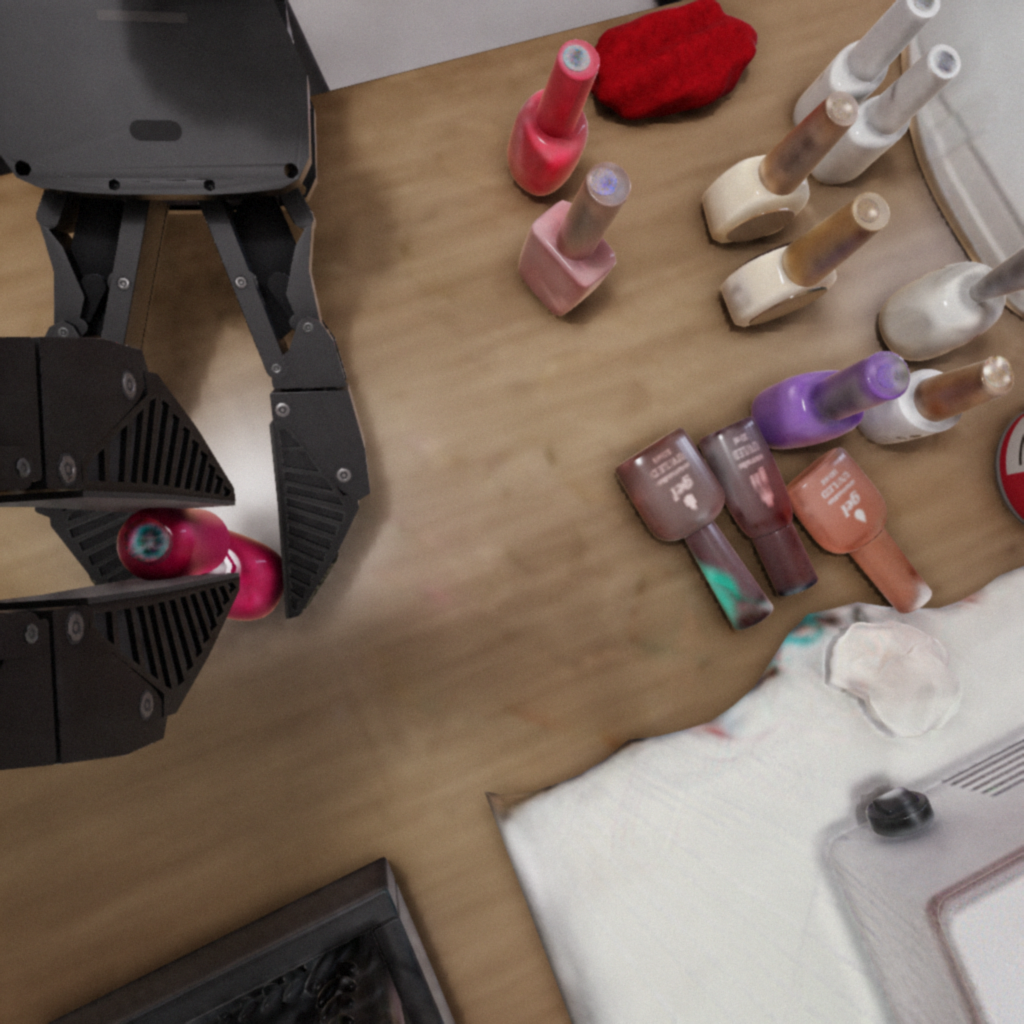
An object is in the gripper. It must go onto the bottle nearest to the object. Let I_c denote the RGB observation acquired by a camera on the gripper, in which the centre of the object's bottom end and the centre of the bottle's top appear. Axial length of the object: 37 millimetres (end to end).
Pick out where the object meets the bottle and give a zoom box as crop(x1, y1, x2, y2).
crop(130, 460, 270, 600)
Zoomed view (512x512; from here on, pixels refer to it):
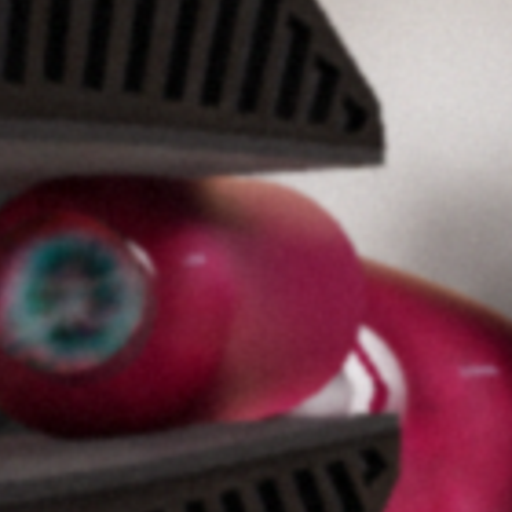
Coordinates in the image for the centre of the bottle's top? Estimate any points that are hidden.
(290, 398)
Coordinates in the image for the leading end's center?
(244, 298)
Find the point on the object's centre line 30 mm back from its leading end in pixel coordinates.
(109, 306)
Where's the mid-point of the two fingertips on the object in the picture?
(188, 301)
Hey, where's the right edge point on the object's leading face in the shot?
(368, 300)
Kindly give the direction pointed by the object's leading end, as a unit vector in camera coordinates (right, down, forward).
[-0.09, 0.02, 1.00]
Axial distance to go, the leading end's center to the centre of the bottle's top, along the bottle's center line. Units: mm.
Hard to tell when looking along the axis: about 14 to 42 mm. A side view would help.
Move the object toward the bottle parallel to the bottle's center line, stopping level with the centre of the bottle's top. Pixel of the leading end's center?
(318, 324)
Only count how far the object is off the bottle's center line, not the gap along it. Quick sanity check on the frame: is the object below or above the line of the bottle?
Above
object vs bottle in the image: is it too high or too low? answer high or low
high
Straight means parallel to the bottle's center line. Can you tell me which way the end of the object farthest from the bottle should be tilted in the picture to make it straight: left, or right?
Right
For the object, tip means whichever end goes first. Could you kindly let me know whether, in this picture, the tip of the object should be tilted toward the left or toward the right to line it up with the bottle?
The tip should be tilted toward the left.
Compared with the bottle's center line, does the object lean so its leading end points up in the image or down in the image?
up
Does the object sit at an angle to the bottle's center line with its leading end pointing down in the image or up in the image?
up
